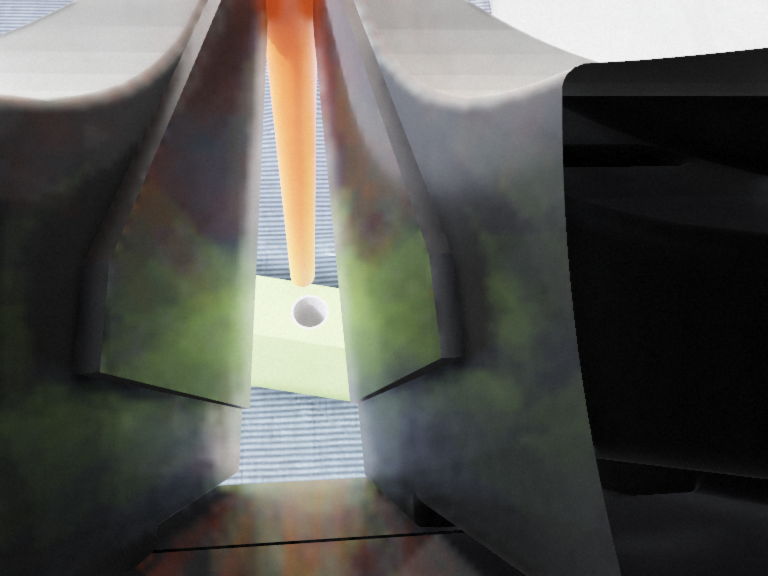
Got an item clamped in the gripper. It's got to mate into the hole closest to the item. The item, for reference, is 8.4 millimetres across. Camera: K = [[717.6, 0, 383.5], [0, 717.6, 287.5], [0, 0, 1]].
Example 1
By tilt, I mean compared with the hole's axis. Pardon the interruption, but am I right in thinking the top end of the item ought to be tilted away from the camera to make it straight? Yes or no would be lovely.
Yes
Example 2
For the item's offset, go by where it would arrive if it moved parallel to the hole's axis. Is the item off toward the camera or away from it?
away
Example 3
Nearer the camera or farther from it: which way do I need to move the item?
Nearer the camera.
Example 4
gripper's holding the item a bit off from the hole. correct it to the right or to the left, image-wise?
to the right
